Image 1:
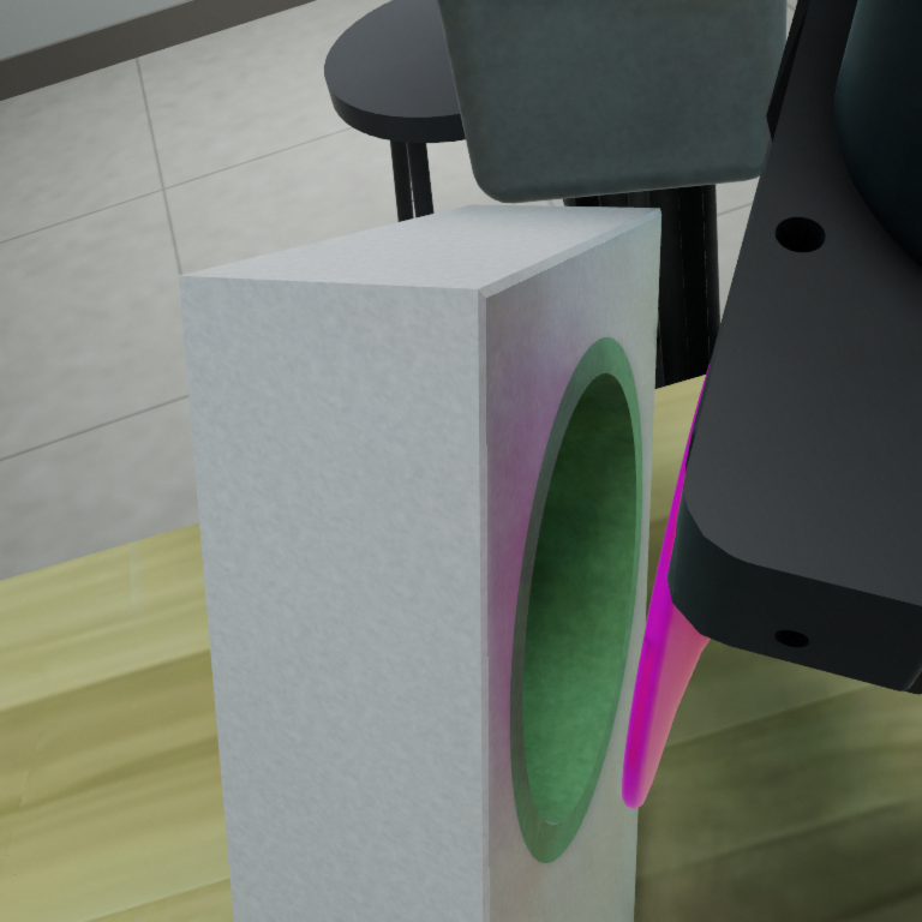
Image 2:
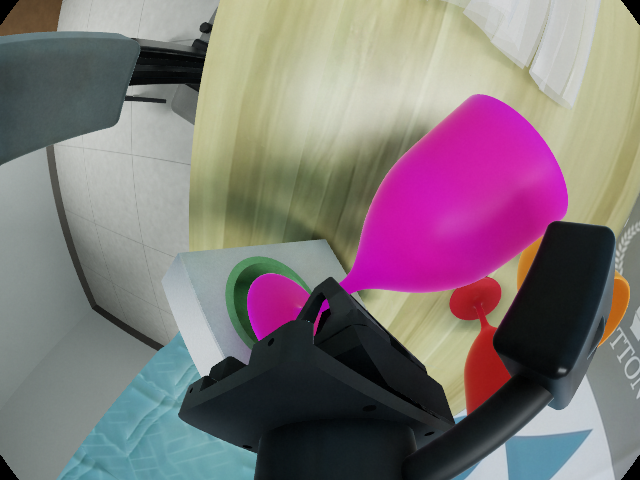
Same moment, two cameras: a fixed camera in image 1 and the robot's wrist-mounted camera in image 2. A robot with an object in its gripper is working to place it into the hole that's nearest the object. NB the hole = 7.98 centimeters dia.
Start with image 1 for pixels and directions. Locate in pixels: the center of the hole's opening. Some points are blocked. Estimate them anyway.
[589, 595]
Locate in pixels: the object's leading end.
[676, 566]
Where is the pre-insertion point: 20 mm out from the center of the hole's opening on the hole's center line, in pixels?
[701, 610]
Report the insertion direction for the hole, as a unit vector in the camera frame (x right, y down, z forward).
[-0.94, -0.09, 0.33]
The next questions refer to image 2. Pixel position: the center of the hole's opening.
[280, 308]
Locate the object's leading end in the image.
[292, 322]
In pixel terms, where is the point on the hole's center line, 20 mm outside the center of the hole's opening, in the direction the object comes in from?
[296, 297]
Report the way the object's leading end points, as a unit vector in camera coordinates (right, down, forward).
[-0.73, 0.58, 0.36]
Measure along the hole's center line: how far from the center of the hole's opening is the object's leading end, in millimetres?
17.7 mm
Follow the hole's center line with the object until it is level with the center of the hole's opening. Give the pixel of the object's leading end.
[277, 331]
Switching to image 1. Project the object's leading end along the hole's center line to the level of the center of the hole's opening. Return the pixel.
[568, 552]
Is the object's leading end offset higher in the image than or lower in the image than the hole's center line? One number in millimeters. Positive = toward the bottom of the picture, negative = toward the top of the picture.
-6.8
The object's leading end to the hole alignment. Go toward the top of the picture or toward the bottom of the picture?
Down
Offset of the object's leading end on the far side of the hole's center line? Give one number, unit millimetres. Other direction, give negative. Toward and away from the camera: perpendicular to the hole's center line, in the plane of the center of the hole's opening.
-19.3
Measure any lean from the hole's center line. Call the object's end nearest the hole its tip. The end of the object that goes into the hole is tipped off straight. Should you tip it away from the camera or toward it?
away
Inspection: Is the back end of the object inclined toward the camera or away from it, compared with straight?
The back end is inclined 5° away from the camera.
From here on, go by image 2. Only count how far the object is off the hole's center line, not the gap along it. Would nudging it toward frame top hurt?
No
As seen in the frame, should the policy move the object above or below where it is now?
Above
